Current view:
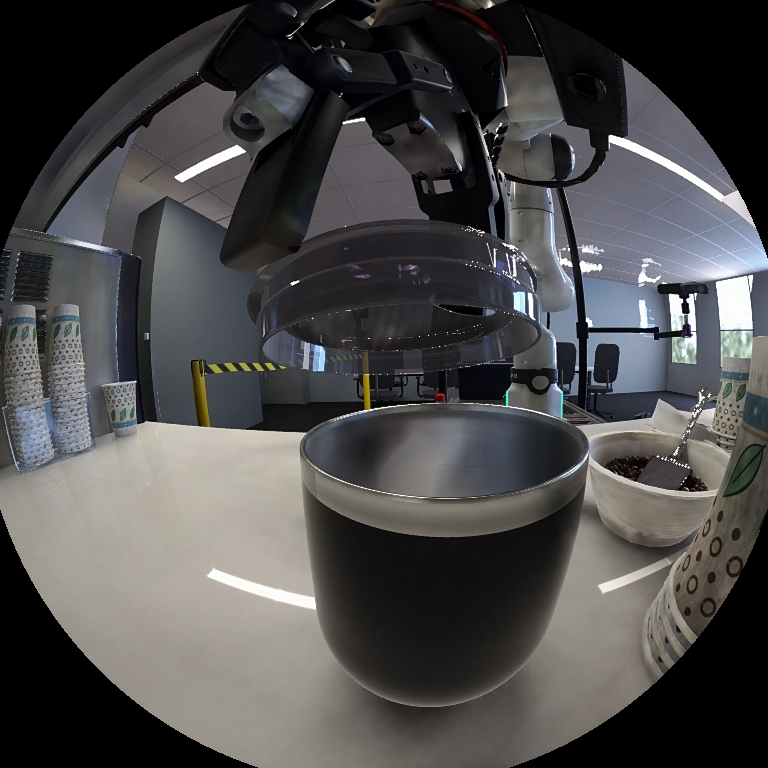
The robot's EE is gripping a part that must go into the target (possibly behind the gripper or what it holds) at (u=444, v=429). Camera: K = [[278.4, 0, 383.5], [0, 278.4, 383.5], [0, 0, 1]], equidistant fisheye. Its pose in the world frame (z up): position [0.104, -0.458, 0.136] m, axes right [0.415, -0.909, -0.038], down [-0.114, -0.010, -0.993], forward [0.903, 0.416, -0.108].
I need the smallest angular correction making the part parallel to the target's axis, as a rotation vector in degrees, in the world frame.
[5, -11, 0]

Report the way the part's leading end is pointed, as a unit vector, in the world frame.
[-0.18, -0.09, -0.98]

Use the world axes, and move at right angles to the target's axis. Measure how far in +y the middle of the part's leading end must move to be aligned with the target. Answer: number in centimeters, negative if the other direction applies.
-1.09

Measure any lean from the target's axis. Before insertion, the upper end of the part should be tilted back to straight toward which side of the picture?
Right

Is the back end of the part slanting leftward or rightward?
It slants leftward.

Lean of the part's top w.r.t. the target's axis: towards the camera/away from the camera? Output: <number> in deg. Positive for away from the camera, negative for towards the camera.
12

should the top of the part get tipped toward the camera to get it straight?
yes

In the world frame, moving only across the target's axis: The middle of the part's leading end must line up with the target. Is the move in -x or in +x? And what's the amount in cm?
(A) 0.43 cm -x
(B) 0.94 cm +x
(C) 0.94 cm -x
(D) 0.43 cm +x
D

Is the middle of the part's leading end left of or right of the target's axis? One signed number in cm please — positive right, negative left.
-1.17

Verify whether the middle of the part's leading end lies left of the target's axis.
Yes

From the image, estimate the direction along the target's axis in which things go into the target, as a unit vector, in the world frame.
[0.00, 0.00, -1.00]

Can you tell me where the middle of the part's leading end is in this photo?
[400, 357]

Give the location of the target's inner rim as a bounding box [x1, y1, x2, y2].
[305, 404, 582, 497]

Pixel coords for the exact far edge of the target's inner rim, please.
[437, 404]

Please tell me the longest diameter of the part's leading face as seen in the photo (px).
285 px

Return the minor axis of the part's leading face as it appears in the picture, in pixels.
67 px

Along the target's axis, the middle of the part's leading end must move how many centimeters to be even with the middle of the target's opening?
2.05 cm

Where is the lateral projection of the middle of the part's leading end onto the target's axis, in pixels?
[444, 355]

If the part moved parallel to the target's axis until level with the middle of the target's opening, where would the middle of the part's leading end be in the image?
[403, 431]
